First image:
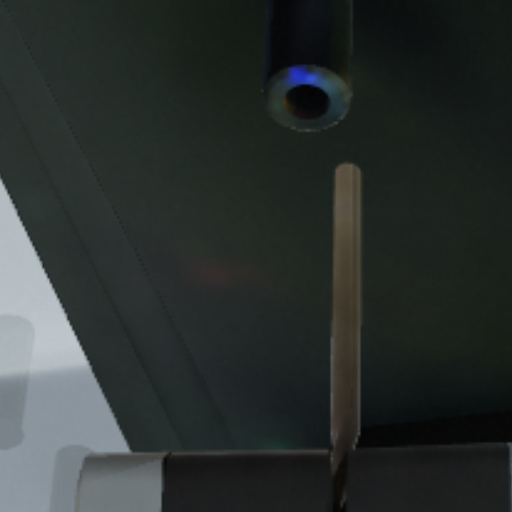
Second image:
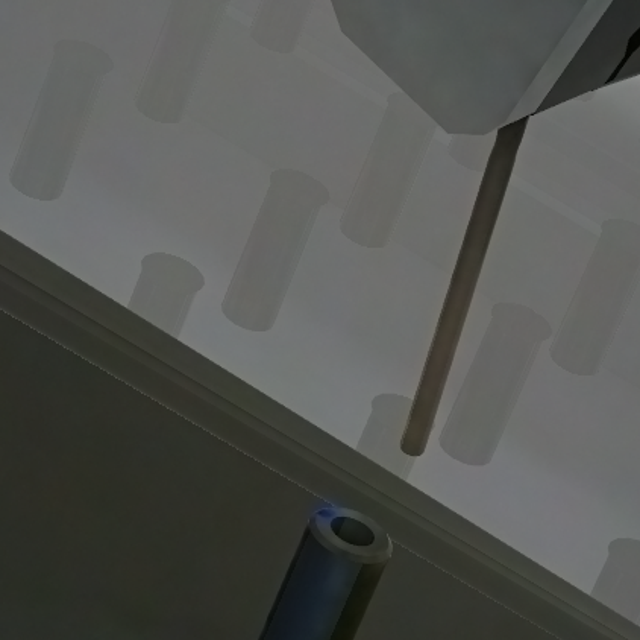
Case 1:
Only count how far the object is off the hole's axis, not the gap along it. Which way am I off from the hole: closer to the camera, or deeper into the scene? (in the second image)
Deeper into the scene.
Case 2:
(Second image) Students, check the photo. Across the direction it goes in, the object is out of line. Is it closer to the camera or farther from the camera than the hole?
Farther
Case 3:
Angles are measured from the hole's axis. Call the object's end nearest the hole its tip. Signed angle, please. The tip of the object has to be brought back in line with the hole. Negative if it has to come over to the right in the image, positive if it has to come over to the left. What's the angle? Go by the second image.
5°
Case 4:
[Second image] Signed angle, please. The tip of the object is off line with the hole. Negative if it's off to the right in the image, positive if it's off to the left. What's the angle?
-5°
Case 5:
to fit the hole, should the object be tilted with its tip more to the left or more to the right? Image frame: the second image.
left
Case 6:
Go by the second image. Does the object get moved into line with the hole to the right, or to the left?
left
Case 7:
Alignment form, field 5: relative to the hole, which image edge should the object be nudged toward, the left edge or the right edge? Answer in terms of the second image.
Left edge
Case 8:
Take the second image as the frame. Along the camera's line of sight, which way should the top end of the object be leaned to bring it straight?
Toward the camera
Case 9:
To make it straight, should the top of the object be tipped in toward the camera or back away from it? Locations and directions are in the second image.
It should be tipped 3 degrees in toward the camera.
